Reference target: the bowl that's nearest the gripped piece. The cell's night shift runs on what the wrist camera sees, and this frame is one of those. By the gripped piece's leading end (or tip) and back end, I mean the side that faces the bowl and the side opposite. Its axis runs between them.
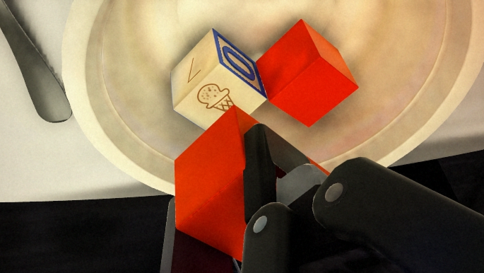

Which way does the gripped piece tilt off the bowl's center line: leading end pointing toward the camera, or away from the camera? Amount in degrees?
away, 8°
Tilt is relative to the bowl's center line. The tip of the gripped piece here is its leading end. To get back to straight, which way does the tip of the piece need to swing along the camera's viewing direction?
Toward the camera
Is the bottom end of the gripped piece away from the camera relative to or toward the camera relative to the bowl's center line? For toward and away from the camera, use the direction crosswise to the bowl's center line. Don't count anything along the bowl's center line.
away
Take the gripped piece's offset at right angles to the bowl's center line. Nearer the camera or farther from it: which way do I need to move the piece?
Nearer the camera.
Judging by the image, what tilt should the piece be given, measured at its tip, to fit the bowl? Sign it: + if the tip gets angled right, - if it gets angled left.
2°
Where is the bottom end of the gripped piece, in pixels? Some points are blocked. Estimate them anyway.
(266, 174)
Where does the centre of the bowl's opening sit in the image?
(276, 88)
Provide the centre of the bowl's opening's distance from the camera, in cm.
18.3 cm
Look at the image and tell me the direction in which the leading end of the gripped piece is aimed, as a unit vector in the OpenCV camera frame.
[-0.07, -0.65, 0.76]
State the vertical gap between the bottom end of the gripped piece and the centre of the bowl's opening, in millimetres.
34 mm
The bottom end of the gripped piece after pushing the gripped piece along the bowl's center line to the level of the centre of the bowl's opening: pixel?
(253, 105)
